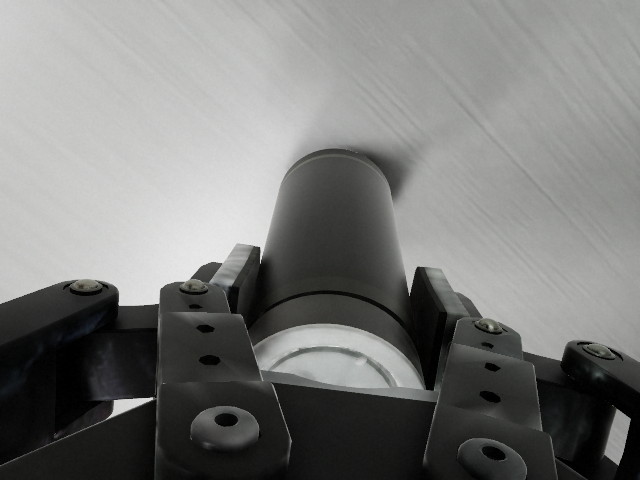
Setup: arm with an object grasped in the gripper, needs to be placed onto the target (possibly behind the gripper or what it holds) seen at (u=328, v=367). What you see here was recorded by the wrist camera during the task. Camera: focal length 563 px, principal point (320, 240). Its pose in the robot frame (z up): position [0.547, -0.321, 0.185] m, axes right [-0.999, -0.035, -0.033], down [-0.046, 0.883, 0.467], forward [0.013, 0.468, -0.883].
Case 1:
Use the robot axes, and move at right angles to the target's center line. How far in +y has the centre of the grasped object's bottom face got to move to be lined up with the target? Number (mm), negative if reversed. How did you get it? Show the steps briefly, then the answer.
Move right ≈ 0.2 mm, along [-1.00, -0.02, 0.00]
Move away from the camera ≈ -0.5 mm, along [-0.02, 1.00, 0.00]
y: 0.2 × -0.02 + -0.5 × 1.0 = -0.5 mm
So: -0.5
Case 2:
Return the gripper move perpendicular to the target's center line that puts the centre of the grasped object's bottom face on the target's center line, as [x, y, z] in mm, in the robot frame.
[-0.2, -0.5, 0.0]
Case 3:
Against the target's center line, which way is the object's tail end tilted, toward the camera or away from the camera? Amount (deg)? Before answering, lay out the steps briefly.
If it were straight, the object would be seen about 42° from end-on
It's seen about 35° from end-on
Its tail end leans 42 - 35 = 7° toward the camera, so its leading end points away from the camera
So: Toward, 7°
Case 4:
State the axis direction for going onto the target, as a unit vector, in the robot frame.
[0.00, 0.00, -1.00]
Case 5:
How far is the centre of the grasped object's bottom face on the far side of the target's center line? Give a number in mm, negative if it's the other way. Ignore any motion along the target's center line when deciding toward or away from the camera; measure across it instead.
0.5
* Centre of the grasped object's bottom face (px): (327, 378)
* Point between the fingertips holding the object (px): (332, 289)
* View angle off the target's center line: 41°
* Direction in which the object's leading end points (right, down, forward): [0.04, -0.36, 0.93]
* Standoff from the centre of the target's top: 3.0 mm
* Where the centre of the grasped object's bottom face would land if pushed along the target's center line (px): (327, 368)
